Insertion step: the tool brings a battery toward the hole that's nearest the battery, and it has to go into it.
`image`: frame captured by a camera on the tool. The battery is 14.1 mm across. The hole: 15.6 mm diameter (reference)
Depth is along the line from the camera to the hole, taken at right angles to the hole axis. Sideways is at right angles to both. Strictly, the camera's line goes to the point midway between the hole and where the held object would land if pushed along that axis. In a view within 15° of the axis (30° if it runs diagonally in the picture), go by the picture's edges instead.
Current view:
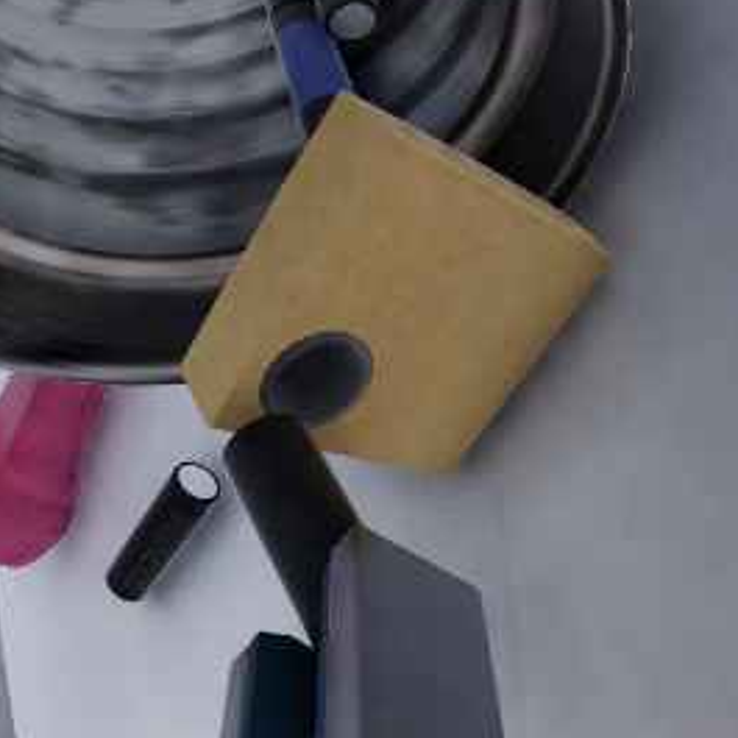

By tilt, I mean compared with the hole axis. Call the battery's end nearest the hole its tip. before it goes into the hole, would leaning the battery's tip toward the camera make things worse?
yes

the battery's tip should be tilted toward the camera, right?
no

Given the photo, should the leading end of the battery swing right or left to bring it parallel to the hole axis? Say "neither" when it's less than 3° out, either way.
neither

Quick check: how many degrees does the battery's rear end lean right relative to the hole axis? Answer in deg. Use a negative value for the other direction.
0

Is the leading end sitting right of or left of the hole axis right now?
Left

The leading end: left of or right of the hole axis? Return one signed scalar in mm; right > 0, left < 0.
-11.9

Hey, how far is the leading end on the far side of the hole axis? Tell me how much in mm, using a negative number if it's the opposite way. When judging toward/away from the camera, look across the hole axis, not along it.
2.3

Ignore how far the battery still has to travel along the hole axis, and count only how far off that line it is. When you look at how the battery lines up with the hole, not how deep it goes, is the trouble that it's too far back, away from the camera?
Yes

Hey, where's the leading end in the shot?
(259, 437)

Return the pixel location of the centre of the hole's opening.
(317, 382)

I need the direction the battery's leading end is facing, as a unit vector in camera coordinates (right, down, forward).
[-0.42, -0.78, 0.46]

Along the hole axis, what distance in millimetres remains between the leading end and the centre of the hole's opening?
1.9 mm

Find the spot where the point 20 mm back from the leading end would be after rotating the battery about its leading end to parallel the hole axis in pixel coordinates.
(308, 529)

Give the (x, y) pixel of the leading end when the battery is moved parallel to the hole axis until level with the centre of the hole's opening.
(255, 430)
